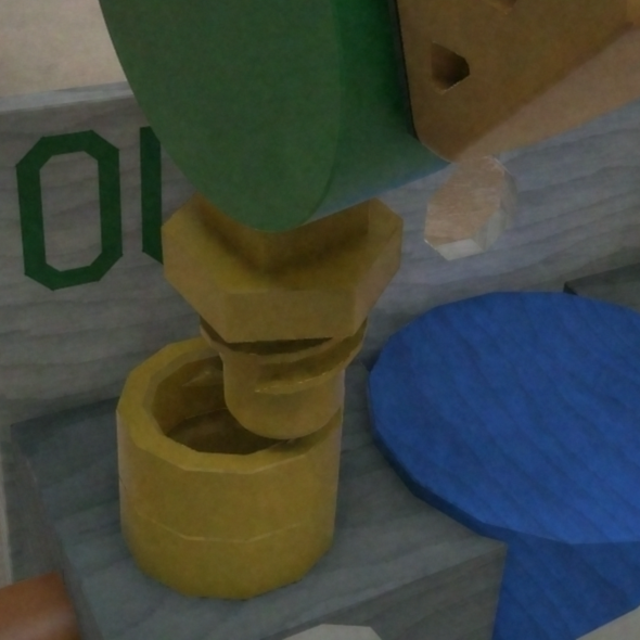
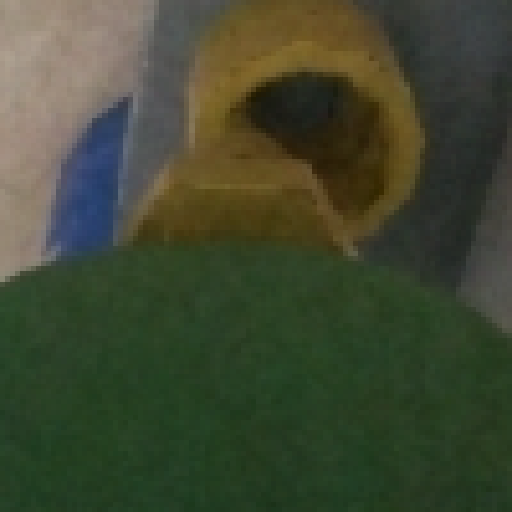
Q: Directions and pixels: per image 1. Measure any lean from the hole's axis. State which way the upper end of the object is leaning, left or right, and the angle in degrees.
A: Left, 2 degrees
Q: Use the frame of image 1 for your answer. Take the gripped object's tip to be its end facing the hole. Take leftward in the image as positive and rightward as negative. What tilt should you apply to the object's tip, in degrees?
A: 2°
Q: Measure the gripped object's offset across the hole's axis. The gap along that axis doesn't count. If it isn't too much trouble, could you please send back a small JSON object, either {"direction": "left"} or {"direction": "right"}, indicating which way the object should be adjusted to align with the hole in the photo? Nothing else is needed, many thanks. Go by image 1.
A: {"direction": "left"}
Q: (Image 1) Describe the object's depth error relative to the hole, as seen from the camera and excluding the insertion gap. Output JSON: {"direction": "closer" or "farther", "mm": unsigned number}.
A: {"direction": "closer", "mm": 6.0}
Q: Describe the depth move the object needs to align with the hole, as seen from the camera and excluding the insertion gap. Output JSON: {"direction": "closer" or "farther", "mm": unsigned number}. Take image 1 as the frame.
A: {"direction": "farther", "mm": 6.0}
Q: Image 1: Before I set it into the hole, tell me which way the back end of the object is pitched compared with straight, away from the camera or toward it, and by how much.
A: Toward the camera by 6°
